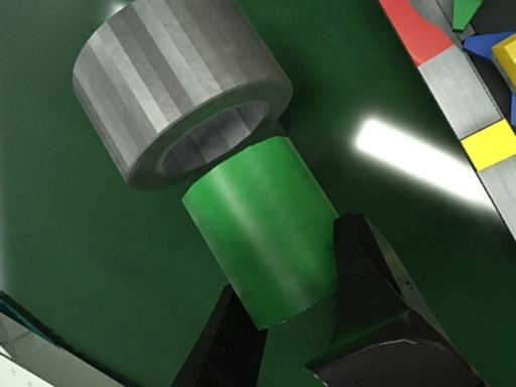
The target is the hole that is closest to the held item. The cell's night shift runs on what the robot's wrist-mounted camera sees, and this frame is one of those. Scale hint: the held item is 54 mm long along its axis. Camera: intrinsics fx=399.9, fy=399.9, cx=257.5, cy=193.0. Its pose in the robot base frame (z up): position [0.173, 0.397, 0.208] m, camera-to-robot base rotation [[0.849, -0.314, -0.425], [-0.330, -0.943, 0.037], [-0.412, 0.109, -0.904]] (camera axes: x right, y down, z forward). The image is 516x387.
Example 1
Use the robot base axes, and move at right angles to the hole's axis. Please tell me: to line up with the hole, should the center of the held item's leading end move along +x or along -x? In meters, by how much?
-x, 0.003 m

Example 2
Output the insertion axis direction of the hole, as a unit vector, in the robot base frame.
[-0.24, 0.97, 0.00]

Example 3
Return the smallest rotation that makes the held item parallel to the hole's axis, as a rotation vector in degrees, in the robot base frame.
[0, 0, 0]

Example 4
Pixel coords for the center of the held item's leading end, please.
(235, 171)

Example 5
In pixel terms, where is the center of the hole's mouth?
(214, 141)

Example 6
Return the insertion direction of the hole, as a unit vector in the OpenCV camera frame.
[-0.53, -0.84, 0.14]

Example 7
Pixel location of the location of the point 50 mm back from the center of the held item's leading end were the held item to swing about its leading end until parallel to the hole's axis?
(306, 284)

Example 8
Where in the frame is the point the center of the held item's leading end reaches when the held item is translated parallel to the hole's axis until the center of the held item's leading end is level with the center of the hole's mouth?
(214, 136)
